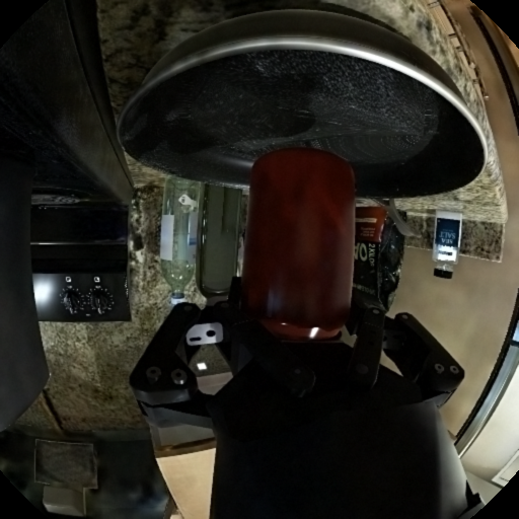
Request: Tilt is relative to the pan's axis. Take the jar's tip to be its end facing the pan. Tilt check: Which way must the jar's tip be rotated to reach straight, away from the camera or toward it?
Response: The tip must be rotated 11° toward the camera.
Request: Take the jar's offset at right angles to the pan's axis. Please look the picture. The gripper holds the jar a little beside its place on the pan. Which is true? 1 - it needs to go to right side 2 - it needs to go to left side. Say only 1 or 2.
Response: 2
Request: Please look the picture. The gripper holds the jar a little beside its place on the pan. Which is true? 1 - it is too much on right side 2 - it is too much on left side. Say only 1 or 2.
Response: 1
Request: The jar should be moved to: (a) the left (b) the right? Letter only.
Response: a
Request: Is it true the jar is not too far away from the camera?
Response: Yes
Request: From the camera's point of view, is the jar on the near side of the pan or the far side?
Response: The near side.
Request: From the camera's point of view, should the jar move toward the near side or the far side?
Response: Toward the far side.
